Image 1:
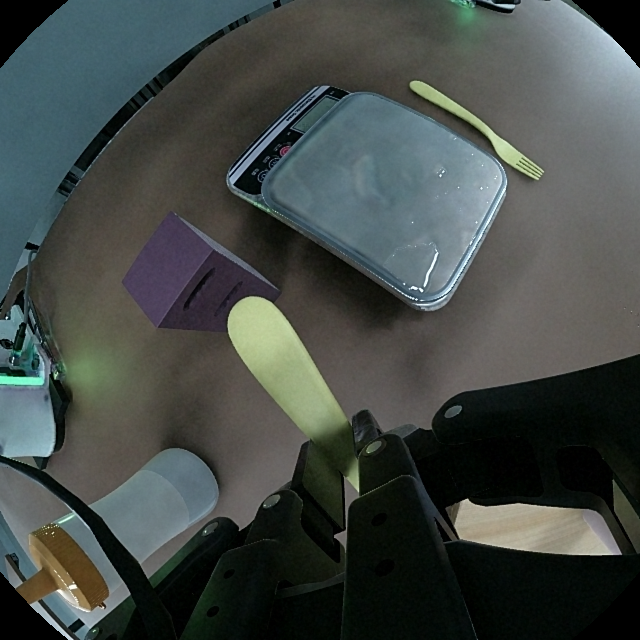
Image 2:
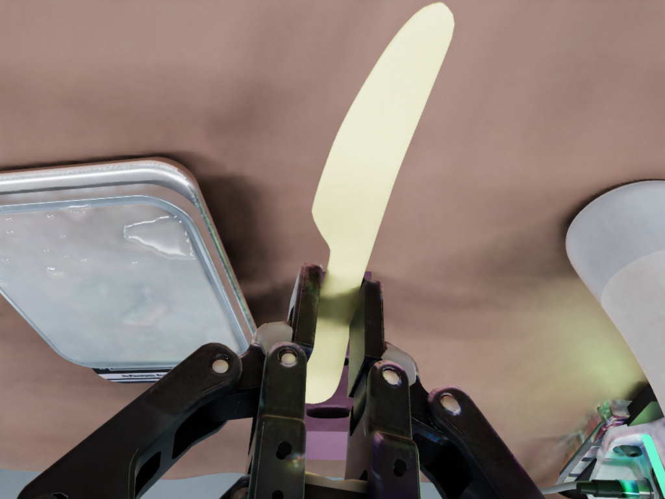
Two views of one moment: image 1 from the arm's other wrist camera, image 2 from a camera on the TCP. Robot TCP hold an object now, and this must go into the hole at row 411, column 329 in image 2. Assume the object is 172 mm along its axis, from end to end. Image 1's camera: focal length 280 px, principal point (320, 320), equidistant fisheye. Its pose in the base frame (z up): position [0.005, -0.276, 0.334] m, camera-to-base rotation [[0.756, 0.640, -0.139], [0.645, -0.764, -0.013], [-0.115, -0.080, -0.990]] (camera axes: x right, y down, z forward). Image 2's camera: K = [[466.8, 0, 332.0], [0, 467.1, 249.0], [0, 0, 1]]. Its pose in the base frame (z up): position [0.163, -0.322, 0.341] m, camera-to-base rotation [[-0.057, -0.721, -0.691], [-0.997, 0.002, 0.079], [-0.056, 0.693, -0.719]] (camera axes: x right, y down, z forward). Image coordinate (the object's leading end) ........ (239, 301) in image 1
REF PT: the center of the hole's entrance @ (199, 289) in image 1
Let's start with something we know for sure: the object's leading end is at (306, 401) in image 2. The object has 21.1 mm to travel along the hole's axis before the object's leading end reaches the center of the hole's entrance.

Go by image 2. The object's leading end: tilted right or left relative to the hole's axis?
Left
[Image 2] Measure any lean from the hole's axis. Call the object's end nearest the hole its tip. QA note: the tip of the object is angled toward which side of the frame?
Left
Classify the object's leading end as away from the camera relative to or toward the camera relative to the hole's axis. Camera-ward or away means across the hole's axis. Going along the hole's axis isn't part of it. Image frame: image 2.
Toward
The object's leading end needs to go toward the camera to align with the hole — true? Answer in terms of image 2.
No
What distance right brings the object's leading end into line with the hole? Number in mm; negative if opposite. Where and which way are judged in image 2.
10
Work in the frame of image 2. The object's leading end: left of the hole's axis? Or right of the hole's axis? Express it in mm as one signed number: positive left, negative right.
10
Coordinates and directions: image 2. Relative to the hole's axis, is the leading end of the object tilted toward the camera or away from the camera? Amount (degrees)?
Toward, 1 deg
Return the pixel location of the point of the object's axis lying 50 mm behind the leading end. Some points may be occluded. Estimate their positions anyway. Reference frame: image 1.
(313, 410)
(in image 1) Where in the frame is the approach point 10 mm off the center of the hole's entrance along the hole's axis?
(213, 303)
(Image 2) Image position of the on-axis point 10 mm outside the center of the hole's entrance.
(328, 401)
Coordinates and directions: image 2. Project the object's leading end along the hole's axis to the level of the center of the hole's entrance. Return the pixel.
(310, 422)
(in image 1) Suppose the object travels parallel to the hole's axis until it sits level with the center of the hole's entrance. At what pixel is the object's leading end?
(205, 270)
